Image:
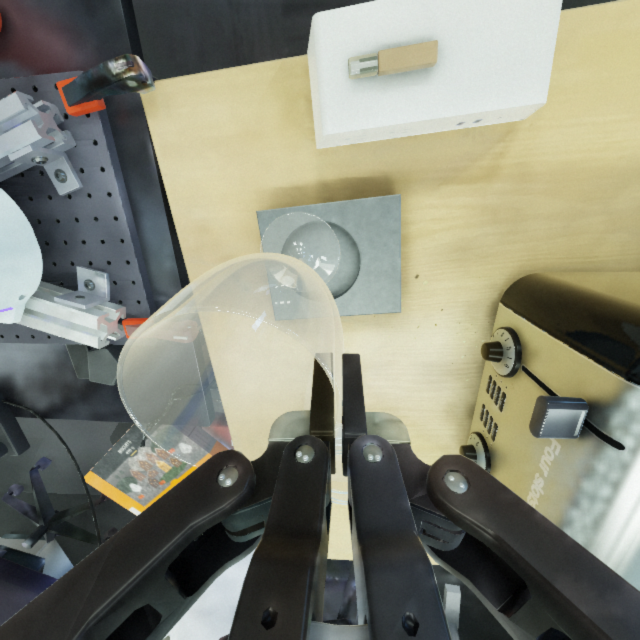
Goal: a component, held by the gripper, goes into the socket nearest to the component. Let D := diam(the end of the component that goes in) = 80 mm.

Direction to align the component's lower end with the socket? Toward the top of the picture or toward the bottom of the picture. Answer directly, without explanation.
Down

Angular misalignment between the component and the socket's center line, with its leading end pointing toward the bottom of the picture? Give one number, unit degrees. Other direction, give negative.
-6

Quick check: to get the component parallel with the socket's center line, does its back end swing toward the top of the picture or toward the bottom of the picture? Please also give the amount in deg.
6° up

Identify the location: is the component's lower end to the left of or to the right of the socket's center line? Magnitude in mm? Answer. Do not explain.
19 mm left

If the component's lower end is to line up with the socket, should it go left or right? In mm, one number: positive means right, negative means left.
19

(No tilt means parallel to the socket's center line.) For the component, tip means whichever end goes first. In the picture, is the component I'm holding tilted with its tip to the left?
Yes

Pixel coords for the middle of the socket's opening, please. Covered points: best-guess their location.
x=319, y=263

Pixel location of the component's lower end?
x=300, y=254

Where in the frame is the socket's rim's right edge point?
x=360, y=263

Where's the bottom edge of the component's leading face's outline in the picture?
x=301, y=291

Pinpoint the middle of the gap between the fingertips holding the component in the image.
x=337, y=370

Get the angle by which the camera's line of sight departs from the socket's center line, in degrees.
12

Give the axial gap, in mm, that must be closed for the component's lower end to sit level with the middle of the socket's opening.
Can't tell exactly when looking along the axis: roughly 0 to 28 mm. A look from the side would help.

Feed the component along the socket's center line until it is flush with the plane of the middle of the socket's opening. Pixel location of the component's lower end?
x=301, y=253
